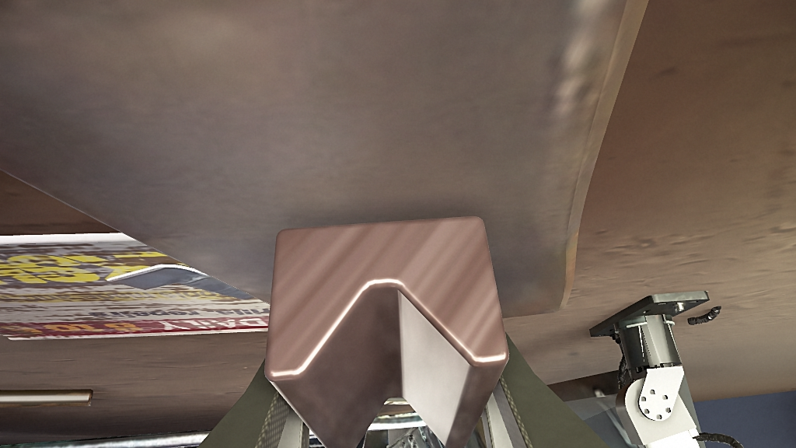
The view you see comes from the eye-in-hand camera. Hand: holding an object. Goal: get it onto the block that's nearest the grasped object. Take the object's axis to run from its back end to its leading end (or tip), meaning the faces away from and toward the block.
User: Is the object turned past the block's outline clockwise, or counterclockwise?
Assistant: clockwise

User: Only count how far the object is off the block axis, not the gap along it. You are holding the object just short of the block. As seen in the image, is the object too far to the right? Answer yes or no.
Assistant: No

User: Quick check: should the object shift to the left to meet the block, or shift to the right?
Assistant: It should shift to the right.

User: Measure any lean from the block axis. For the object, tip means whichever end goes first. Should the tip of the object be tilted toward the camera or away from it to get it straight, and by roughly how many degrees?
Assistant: Toward the camera, 10°

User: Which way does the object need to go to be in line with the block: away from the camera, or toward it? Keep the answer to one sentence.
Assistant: It needs to go toward the camera.

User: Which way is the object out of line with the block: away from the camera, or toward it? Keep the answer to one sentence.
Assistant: It is out of line away from the camera.
